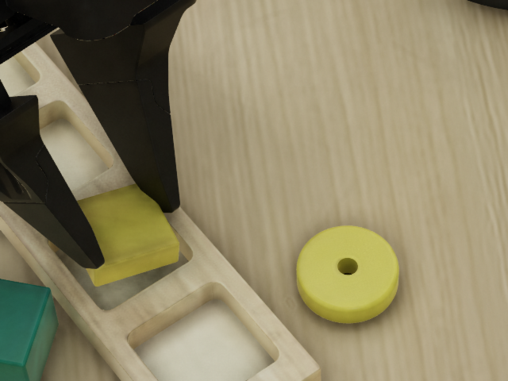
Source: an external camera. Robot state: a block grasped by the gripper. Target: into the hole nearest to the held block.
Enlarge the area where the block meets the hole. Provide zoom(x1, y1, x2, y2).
zoom(0, 90, 290, 380)
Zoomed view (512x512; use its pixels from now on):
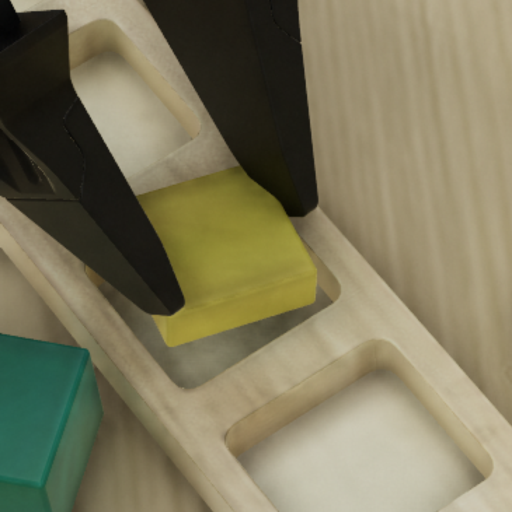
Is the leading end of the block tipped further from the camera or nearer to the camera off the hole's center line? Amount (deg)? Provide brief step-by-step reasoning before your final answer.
If it were straight, the block would be seen about 34° from end-on
It's seen about 39° from end-on
Its tail end leans 39 - 34 = 5° further from the camera, so its leading end points nearer to the camera
Answer: Nearer, 5°
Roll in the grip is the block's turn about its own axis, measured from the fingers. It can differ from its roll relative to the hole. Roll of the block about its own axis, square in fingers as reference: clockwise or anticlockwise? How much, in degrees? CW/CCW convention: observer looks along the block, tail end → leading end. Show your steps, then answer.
Across its leading end, its midline runs from [138, 292] to [286, 247]
Square in the fingers, that would run from [155, 312] to [269, 227]
So it's rolled about 22° clockwise
Answer: Clockwise, 22°
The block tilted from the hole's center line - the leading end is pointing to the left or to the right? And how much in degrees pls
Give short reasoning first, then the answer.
Leading end at [213, 269]
10 mm back along its center line: [213, 238]
If it were straight, that would be at [208, 242]
The difference has a component of 6.2 px to the right
At about 5.08 px/mm, that's 6.2 / 5.08 = 1.2 mm
Its tail end leans asin(1.2 / 10) = 7° that way, so its leading end points to the left
Answer: Left, 7°
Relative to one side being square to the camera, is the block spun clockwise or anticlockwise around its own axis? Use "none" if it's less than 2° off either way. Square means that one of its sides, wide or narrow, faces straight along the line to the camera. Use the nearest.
Anticlockwise
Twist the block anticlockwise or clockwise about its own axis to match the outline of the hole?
Anticlockwise
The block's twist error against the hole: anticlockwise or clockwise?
The twist error is clockwise.
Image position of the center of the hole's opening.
[212, 277]
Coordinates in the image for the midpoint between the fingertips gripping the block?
[235, 257]
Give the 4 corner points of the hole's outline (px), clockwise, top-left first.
[76, 262], [239, 165], [349, 292], [183, 396]
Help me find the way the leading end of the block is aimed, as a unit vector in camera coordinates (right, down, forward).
[-0.07, 0.65, 0.75]
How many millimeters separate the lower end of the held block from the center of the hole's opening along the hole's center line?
3.6 mm
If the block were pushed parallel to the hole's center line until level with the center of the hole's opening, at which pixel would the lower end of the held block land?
[214, 279]
